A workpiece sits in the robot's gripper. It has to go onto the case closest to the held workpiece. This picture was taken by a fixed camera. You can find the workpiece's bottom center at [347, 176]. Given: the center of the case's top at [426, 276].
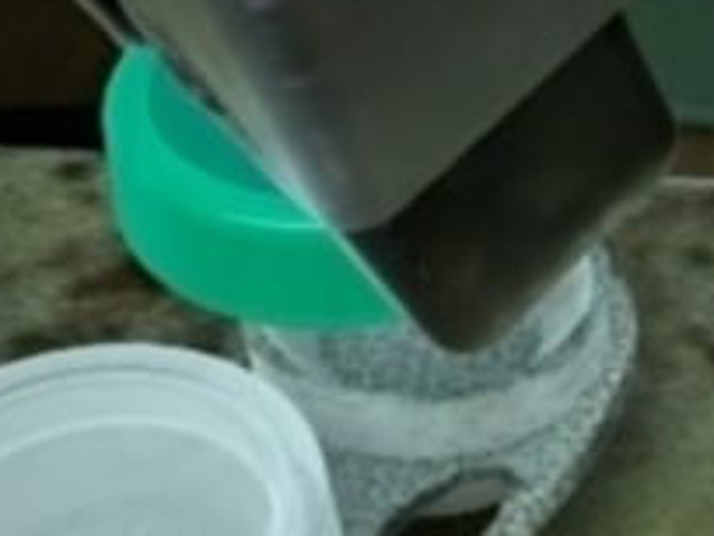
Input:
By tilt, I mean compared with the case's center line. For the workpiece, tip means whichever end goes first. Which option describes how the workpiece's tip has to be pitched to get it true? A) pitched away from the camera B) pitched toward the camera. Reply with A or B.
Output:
B
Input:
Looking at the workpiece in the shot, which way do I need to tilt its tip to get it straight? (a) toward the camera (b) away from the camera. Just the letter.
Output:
a
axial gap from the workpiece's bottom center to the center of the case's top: 11.8 mm
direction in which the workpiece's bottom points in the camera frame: [-0.09, 0.73, 0.68]
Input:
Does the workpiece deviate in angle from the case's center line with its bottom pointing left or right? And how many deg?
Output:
0°
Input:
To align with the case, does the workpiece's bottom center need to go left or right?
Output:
right
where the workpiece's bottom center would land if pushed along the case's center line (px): [361, 300]
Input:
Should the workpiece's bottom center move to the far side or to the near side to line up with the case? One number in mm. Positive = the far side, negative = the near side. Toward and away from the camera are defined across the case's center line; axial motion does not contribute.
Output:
2.0
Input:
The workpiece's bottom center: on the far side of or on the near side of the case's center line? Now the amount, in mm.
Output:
2.0 mm to the near side
